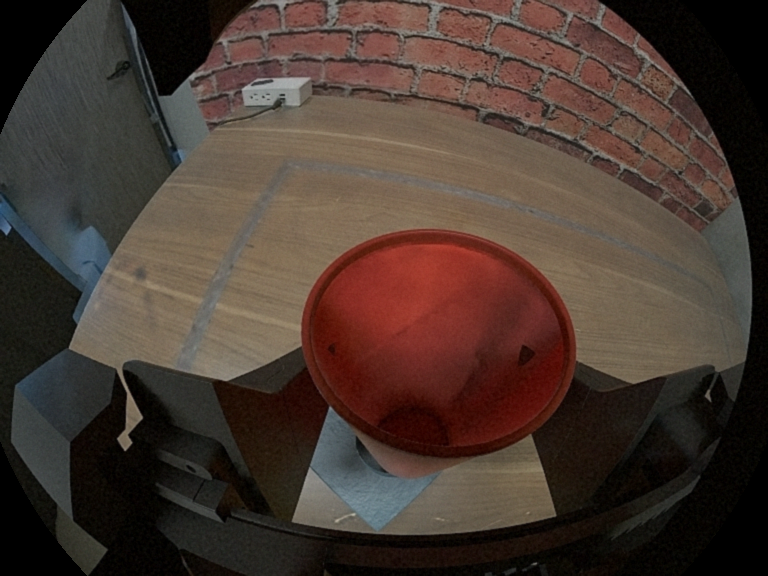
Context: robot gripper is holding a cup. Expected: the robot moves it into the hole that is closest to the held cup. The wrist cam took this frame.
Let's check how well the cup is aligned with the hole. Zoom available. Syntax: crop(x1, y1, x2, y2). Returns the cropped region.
crop(230, 216, 590, 576)
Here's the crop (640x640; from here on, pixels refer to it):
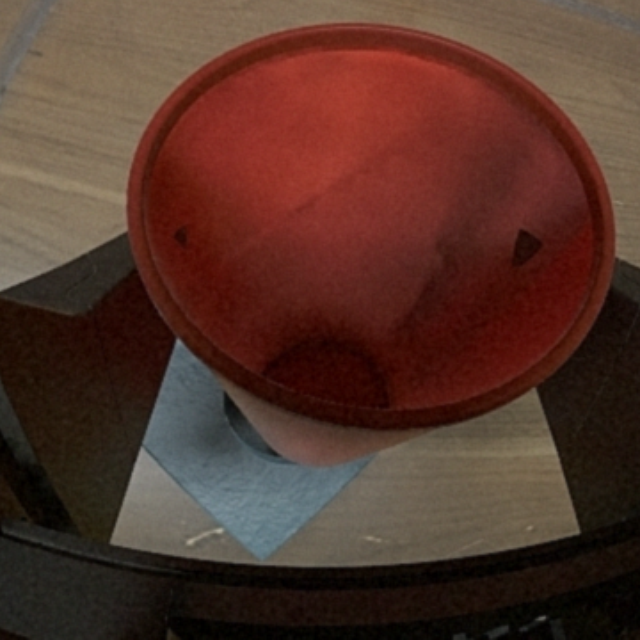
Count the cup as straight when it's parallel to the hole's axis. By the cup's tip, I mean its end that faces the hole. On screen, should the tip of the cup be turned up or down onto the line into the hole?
up
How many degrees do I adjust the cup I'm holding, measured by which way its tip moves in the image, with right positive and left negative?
-6°
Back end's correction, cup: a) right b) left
a
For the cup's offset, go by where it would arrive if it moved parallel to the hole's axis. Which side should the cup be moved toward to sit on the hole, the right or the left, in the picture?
left
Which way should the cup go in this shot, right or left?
It should go left.
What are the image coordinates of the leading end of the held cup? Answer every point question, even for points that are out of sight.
(321, 402)
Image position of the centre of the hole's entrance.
(292, 399)
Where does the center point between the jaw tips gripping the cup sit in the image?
(345, 230)
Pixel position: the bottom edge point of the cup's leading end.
(323, 467)
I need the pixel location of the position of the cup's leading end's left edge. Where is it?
(252, 405)
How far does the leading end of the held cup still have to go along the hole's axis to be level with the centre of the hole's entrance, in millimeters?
Unclear from nearly end-on: roughly 20 to 43 mm. A look from the side would settle it.
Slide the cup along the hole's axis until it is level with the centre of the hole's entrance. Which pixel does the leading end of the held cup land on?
(311, 401)
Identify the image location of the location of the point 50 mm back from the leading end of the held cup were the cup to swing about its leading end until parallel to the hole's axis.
(354, 406)
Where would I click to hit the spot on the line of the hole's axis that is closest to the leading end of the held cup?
(301, 400)
